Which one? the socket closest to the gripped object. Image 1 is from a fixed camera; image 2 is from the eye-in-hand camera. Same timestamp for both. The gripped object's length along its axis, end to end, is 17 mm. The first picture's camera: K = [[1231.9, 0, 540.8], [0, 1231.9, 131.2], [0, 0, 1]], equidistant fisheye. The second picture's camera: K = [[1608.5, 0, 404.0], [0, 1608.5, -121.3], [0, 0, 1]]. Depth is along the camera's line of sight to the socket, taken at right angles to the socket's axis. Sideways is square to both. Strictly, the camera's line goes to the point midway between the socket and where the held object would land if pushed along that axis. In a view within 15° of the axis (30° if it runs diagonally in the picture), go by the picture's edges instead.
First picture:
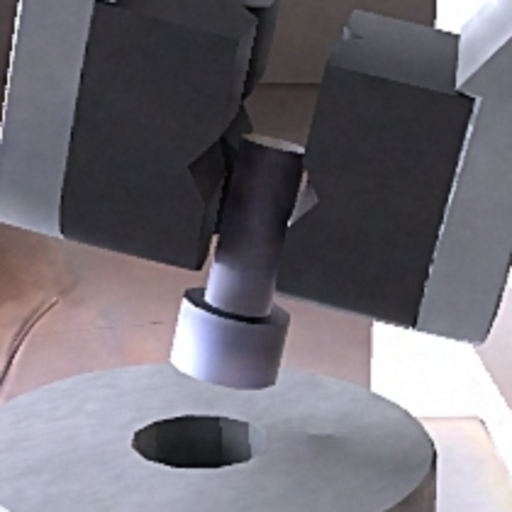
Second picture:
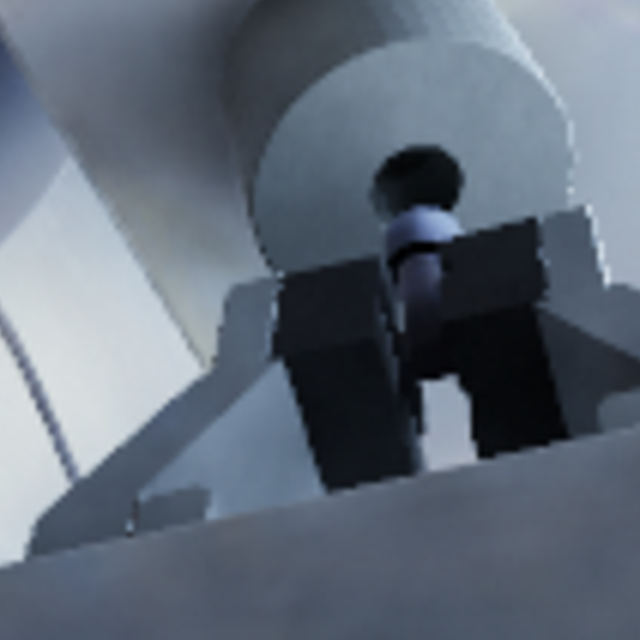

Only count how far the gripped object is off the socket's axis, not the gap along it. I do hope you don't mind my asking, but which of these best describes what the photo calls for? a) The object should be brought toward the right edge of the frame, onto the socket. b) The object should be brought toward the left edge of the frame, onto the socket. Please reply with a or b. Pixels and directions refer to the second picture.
a

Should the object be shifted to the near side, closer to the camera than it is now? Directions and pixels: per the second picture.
Yes

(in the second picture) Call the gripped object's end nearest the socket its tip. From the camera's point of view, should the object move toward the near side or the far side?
Toward the near side.

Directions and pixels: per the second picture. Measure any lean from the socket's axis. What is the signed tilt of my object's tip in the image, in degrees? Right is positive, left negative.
12°
